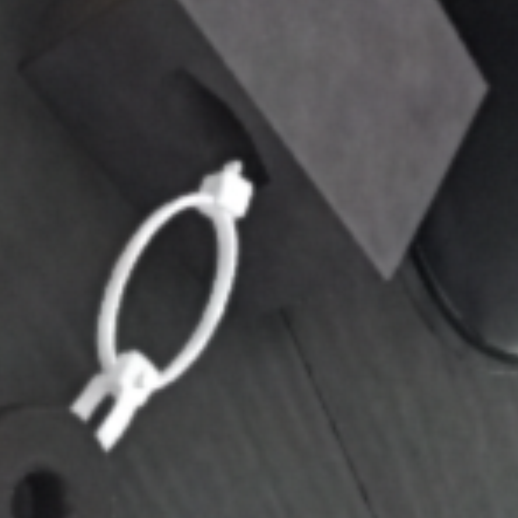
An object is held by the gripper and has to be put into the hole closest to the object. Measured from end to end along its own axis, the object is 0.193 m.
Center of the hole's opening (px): (216, 132)
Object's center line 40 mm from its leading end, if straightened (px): (87, 466)

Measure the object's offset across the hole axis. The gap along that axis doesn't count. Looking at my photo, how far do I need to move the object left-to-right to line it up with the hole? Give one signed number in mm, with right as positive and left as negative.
-4.6 mm

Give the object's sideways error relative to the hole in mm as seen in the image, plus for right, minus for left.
+4.6 mm
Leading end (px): (239, 170)
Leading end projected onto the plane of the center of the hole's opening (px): (250, 150)

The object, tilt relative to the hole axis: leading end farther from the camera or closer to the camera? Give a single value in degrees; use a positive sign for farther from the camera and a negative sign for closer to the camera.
-5
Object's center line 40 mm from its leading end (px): (65, 466)
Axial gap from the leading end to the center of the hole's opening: 2.8 mm
